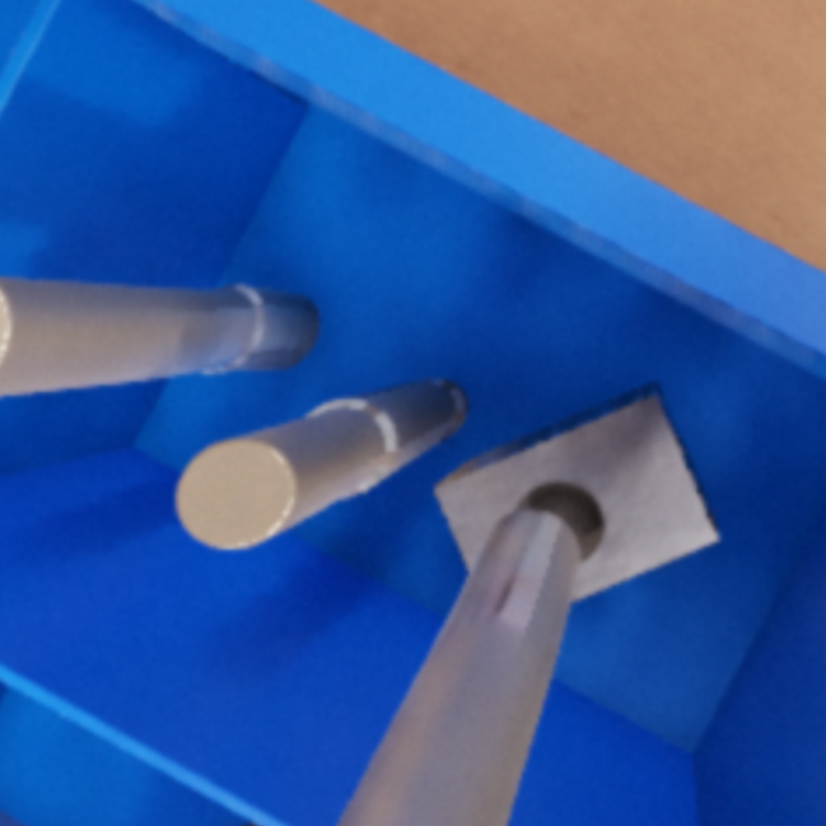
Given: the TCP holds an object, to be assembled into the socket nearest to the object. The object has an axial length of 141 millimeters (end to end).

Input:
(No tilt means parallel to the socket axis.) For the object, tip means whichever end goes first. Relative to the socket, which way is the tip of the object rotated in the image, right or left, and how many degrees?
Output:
Right, 3 degrees

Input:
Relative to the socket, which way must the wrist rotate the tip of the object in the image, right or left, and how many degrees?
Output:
Left, 3 degrees

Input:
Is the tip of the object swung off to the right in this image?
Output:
Yes.

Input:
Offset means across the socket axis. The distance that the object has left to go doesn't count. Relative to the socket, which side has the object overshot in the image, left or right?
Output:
Left

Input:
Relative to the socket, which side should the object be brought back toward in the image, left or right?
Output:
Right

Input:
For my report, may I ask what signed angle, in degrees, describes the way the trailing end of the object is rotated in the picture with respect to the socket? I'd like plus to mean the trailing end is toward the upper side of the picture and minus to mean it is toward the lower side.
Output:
-11°

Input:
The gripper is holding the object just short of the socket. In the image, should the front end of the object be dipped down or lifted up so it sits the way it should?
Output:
down

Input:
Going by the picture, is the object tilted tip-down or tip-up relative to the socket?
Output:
tip-up
